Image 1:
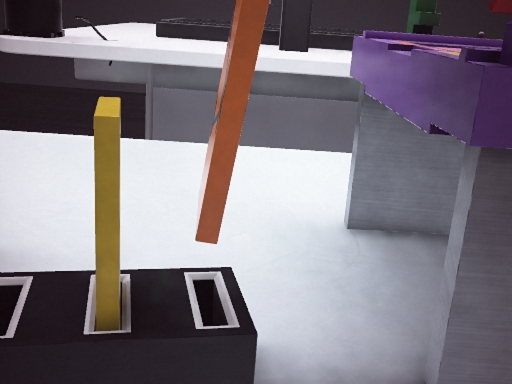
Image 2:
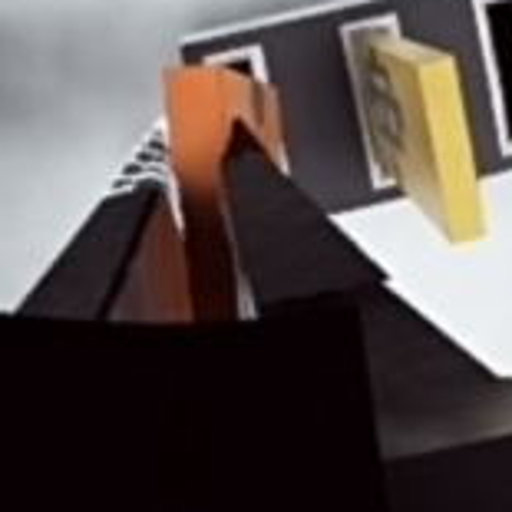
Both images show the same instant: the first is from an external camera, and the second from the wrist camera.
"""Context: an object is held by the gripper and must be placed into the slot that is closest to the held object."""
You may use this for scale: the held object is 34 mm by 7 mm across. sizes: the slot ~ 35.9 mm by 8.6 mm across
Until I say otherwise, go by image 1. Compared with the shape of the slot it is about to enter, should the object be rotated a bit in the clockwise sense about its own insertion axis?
No

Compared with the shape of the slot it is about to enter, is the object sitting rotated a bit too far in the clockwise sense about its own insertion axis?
Yes

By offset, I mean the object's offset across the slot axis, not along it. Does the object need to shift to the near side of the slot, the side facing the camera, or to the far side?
near

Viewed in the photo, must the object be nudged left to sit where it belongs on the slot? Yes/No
No

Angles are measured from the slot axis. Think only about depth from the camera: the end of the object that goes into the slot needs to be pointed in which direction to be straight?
Toward the camera

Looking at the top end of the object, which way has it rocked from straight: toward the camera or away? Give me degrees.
Toward the camera, 9°

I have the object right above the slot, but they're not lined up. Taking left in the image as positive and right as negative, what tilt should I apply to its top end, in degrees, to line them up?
8°

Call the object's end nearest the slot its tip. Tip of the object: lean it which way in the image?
Right

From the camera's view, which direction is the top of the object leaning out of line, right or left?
Right
